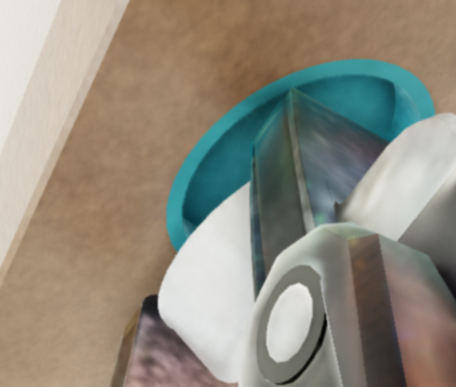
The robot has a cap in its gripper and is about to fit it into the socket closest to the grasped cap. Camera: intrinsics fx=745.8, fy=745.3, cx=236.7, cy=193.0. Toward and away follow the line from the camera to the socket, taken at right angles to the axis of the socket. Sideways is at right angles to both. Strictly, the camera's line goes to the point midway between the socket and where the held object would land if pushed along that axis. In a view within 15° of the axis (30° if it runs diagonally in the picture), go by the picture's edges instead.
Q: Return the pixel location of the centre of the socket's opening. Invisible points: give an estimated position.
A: [304, 182]
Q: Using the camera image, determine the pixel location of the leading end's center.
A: [251, 244]
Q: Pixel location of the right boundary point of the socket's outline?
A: [421, 117]
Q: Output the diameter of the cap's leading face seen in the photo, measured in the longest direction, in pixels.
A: 233 px
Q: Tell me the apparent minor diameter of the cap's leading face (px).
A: 91 px
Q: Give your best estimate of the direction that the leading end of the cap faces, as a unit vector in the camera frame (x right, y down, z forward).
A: [-0.61, -0.66, 0.44]
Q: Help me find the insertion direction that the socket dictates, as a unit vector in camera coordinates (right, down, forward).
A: [-0.36, -0.70, 0.62]
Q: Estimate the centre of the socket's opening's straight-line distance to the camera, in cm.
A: 9.2 cm
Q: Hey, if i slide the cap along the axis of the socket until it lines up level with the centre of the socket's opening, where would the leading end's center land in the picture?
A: [238, 218]
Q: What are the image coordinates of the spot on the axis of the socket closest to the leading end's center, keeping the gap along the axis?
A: [320, 207]
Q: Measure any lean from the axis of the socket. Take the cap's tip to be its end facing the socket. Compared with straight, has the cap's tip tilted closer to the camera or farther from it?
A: Closer to the camera.
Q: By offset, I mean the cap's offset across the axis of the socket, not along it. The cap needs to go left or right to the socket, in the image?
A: Right
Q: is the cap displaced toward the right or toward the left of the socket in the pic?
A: toward the left
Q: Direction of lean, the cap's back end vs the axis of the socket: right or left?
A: right
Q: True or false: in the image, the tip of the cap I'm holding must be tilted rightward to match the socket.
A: True
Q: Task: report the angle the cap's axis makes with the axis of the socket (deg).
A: 17.3 deg
